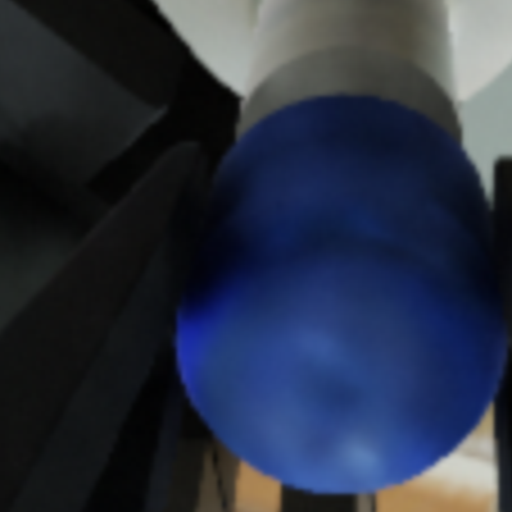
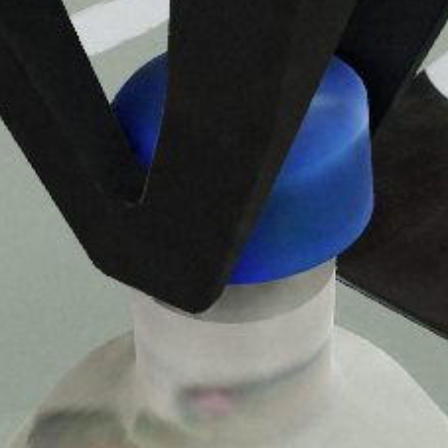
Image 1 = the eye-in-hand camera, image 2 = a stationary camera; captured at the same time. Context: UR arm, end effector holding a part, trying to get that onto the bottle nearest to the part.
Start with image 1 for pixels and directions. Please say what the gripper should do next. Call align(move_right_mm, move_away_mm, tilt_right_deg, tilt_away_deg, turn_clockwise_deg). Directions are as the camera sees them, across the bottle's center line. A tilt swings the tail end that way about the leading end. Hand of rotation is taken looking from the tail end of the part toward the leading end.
align(-0.2, -2.2, 1, 6, 0)
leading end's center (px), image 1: (347, 225)
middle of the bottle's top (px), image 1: (349, 145)
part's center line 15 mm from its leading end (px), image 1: (339, 362)
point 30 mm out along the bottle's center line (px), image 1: (336, 450)
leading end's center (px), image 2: (249, 206)
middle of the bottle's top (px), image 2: (233, 253)
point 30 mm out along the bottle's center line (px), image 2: (229, 32)
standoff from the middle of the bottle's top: 8 mm
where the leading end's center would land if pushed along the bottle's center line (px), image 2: (249, 259)
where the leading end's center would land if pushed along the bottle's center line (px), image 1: (350, 162)
